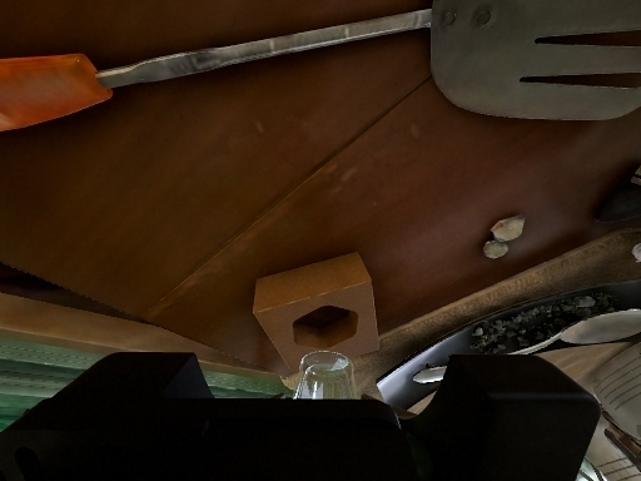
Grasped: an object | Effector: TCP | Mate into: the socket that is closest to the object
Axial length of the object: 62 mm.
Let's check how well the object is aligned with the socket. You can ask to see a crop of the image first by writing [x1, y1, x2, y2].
[250, 270, 410, 430]
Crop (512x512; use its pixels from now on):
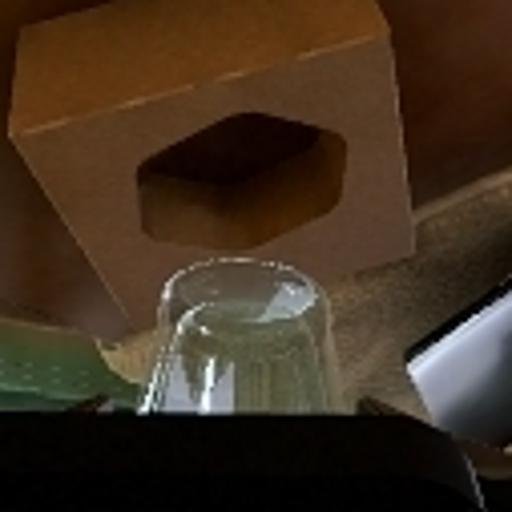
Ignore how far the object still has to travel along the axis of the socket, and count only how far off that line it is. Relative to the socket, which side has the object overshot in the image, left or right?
Left
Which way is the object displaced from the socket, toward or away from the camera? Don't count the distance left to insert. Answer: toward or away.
away
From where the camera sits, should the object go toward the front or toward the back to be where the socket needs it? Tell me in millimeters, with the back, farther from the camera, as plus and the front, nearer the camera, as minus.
-30.5 mm
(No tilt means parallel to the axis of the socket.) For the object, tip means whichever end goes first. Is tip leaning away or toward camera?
toward
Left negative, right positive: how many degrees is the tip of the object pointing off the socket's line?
13°
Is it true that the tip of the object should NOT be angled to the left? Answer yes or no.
no
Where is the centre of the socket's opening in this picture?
[242, 188]
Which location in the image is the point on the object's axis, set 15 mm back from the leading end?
[242, 371]
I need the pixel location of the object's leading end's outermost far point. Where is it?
[253, 326]
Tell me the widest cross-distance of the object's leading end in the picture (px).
163
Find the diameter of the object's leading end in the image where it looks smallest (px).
69
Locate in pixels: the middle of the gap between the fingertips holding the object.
[228, 417]
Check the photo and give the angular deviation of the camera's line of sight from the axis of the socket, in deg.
57
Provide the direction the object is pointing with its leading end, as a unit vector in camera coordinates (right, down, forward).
[0.06, -0.64, 0.77]
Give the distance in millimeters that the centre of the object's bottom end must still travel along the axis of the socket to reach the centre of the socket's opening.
5.2 mm
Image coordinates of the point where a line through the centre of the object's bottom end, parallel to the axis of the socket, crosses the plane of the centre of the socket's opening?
[241, 270]
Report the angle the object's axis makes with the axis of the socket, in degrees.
13
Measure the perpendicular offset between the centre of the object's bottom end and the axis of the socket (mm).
30.7
